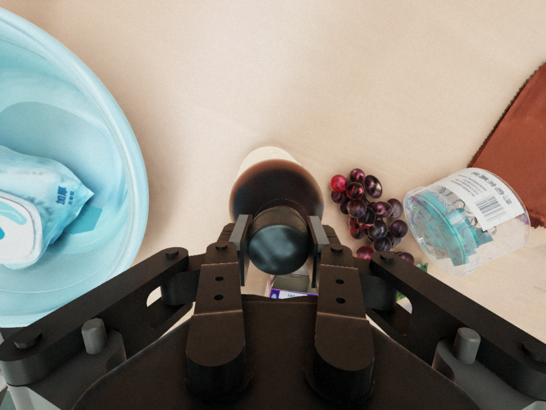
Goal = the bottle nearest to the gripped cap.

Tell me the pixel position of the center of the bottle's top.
(281, 226)
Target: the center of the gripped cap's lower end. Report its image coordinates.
(278, 232)
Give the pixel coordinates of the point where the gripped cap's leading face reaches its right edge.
(307, 227)
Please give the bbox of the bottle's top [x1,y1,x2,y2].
[252, 199, 309, 252]
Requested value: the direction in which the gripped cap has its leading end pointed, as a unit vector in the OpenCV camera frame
[0.02, -0.43, 0.90]
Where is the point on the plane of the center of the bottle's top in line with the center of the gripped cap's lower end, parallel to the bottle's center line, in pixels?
(277, 226)
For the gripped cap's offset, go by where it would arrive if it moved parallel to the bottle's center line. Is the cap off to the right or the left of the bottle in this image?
The left
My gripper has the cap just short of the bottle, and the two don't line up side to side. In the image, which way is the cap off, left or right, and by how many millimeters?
Left, 2.2 mm
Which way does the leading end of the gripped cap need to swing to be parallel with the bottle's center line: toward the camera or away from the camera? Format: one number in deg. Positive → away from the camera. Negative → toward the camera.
8
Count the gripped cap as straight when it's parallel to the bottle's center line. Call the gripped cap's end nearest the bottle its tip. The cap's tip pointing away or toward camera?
toward
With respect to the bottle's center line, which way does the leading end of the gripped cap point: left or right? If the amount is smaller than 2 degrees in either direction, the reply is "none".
Right
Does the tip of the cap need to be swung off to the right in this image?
No.
